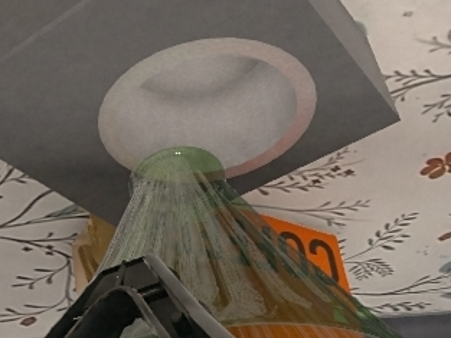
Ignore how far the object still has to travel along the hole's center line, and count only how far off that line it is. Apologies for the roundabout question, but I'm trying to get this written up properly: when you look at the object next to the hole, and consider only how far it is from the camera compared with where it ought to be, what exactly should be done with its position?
Move it closer to the camera

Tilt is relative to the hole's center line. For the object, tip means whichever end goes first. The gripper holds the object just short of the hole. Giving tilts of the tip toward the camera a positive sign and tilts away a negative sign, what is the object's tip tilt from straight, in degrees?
-8°

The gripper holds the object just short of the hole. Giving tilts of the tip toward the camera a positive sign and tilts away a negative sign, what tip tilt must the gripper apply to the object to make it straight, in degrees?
+8°

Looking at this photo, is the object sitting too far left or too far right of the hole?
It's sitting too far left.

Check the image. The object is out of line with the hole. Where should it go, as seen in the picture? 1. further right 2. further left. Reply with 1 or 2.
1
